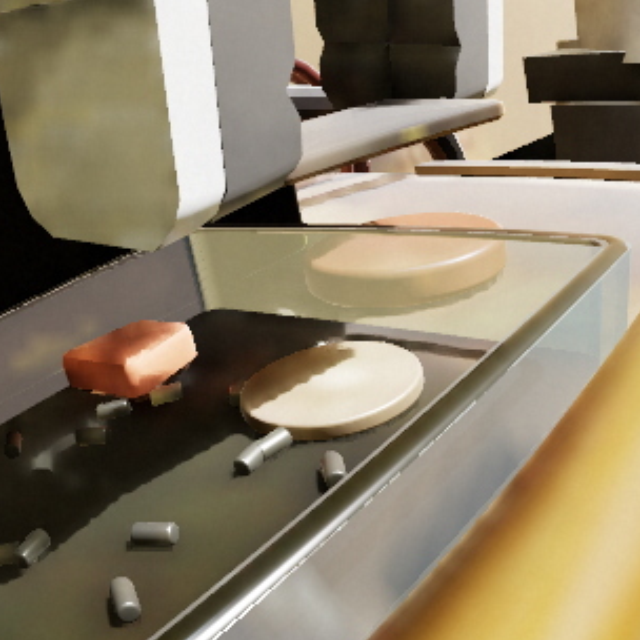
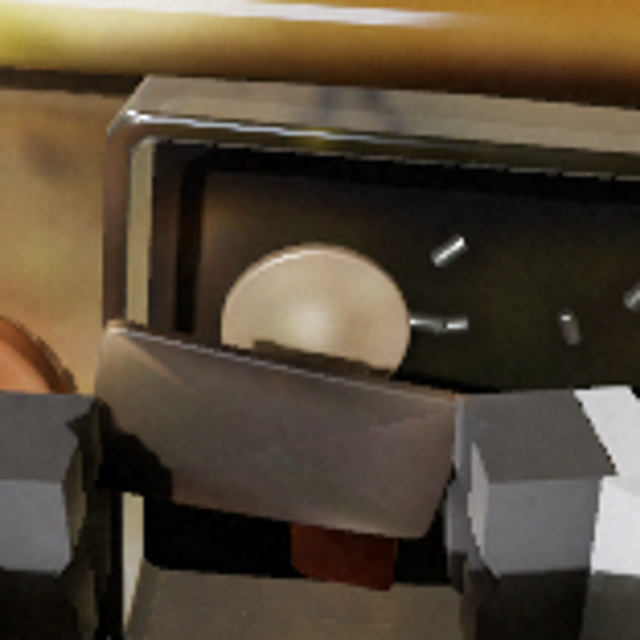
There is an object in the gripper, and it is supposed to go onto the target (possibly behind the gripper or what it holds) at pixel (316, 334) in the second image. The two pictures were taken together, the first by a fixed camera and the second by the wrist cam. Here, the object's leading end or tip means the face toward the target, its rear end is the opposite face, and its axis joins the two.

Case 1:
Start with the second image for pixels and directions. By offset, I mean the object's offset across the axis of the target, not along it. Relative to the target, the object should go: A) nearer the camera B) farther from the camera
B
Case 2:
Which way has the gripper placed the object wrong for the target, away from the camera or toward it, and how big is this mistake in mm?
Toward the camera, 5.7 mm.
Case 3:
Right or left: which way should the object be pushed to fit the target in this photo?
It should be pushed to the right.
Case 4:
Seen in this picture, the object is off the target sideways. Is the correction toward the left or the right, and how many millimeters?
Toward the right, 3.7 mm
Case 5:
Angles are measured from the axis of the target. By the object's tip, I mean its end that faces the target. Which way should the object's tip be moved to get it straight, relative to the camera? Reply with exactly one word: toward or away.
toward
